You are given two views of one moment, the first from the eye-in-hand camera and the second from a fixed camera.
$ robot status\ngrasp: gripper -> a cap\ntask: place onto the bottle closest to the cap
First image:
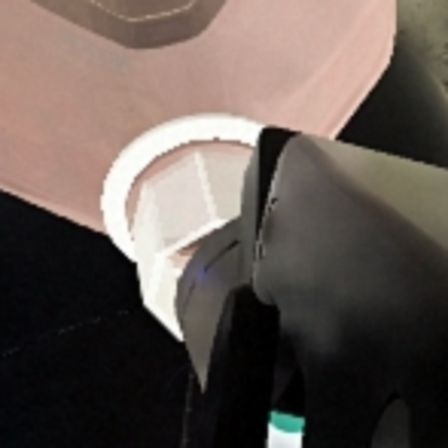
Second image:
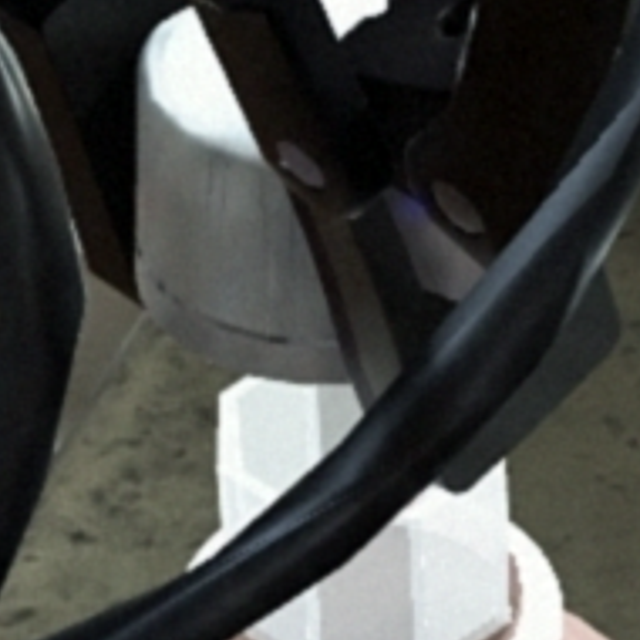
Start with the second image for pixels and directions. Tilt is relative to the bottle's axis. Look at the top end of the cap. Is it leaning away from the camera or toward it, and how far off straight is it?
Away from the camera, 4 degrees
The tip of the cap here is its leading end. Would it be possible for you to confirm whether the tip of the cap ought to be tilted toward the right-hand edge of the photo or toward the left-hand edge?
It ought to be tilted toward the right-hand edge.
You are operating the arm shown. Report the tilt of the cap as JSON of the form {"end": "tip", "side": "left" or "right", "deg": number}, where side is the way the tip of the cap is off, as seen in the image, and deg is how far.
{"end": "tip", "side": "left", "deg": 4}
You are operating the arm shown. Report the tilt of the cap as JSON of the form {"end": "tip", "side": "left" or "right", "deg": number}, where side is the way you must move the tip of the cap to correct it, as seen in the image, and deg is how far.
{"end": "tip", "side": "right", "deg": 4}
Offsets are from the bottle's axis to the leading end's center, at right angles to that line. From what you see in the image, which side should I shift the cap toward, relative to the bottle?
The right
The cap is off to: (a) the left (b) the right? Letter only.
a
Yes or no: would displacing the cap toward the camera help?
Yes
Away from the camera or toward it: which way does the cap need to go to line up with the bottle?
toward
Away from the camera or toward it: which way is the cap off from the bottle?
away
